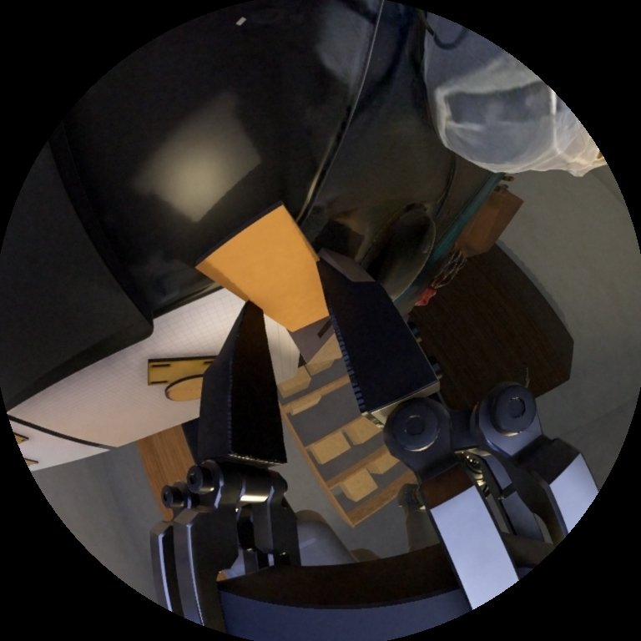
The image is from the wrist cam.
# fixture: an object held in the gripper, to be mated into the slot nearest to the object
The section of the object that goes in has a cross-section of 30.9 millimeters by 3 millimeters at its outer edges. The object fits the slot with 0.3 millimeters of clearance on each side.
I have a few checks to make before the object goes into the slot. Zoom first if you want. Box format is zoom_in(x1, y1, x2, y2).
zoom_in(140, 190, 390, 440)
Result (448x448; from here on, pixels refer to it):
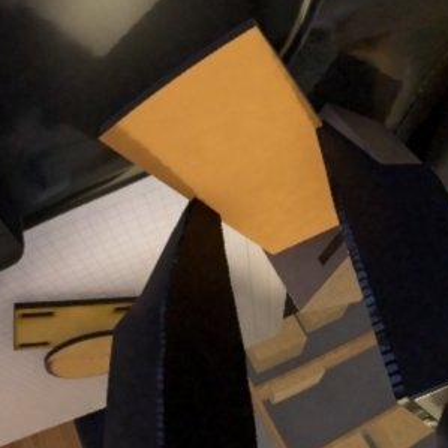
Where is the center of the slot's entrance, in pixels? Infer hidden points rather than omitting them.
[347, 229]
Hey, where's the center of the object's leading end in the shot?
[322, 228]
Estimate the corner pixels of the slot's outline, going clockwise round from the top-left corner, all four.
[373, 188], [380, 196], [322, 266], [317, 258]
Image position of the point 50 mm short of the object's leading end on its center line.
[211, 118]
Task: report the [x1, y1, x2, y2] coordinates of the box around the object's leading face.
[272, 199, 374, 256]
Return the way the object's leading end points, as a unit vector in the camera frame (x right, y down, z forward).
[0.38, 0.37, 0.85]
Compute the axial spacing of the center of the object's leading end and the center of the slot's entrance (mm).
18.5 mm
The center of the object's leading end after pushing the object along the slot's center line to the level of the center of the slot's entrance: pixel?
[362, 229]
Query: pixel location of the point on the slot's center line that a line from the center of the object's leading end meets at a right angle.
[306, 228]
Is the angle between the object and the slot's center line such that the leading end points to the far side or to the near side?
Far side
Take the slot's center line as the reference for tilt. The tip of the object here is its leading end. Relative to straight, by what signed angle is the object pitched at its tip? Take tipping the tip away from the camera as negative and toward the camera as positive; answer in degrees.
-17°
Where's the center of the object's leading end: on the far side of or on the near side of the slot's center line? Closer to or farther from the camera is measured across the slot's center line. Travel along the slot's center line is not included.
Near side
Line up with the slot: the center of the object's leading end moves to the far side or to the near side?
Far side
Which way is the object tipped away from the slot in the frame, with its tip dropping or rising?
dropping
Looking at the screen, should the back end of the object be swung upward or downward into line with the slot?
downward
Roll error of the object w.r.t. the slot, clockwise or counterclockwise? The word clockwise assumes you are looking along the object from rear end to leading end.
Clockwise
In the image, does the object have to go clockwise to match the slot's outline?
No.
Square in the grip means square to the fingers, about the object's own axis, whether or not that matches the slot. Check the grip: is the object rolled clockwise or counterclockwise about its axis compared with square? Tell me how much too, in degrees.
Clockwise, 1 deg
